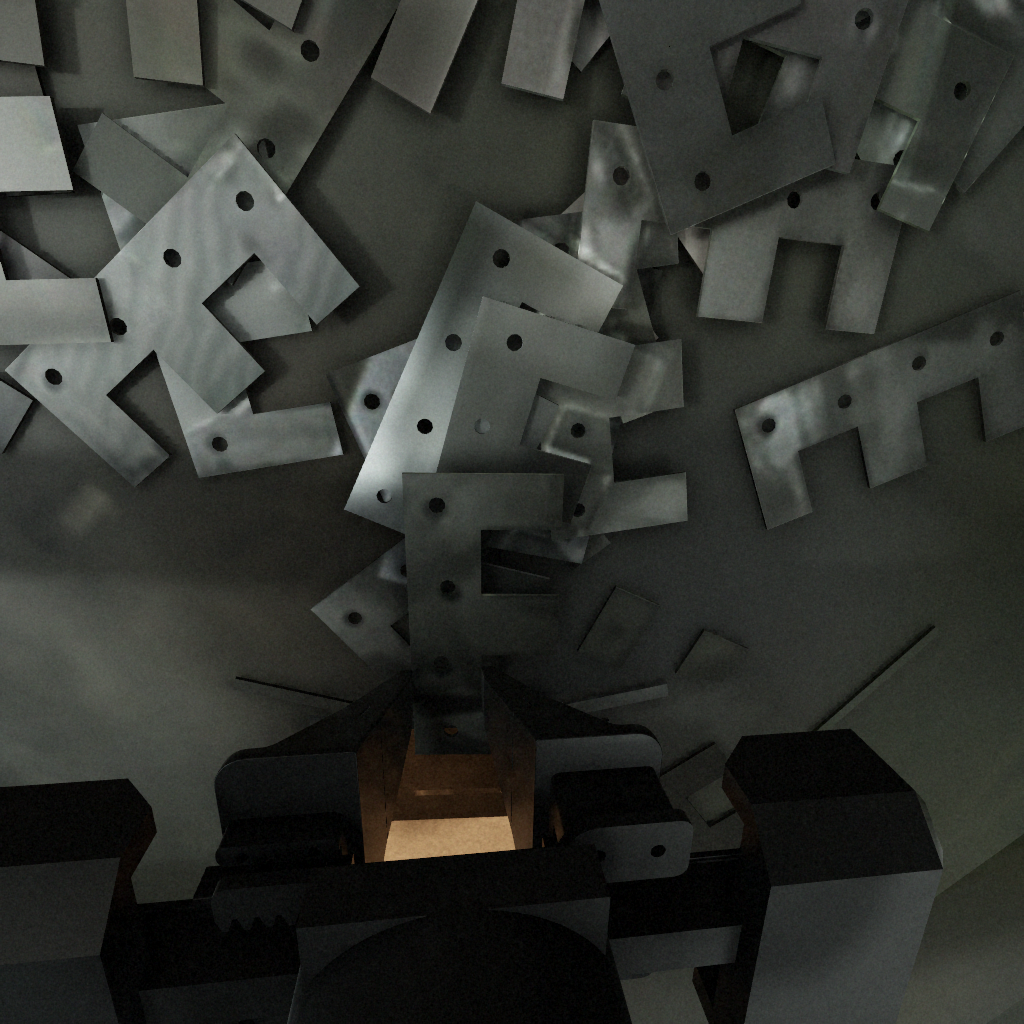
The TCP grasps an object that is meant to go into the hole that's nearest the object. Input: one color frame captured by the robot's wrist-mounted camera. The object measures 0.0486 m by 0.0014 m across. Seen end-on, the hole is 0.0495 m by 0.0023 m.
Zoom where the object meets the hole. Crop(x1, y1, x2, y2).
crop(240, 410, 760, 930)
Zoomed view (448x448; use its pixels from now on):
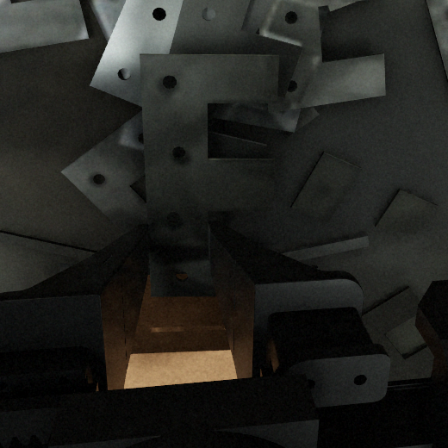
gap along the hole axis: 11.5 mm
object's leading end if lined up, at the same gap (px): (211, 305)

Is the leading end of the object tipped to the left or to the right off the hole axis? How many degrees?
1° right

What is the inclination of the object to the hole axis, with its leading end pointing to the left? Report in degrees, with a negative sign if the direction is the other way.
-1

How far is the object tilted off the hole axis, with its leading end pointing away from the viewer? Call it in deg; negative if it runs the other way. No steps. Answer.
-1
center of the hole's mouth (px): (210, 327)
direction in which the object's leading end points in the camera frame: [-0.01, 0.95, 0.30]
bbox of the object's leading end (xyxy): [151, 294, 269, 296]

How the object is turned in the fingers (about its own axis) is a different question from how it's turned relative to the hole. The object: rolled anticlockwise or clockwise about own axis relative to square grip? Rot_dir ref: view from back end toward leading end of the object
clockwise
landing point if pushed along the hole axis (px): (210, 317)
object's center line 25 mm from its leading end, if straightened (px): (211, 244)
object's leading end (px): (210, 295)
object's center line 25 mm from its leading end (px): (210, 243)

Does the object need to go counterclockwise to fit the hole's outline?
Yes

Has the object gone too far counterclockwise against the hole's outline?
No

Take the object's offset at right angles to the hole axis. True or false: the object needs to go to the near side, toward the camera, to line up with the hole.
True

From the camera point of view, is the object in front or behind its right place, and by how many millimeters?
Behind, 5.5 mm
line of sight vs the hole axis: 45°
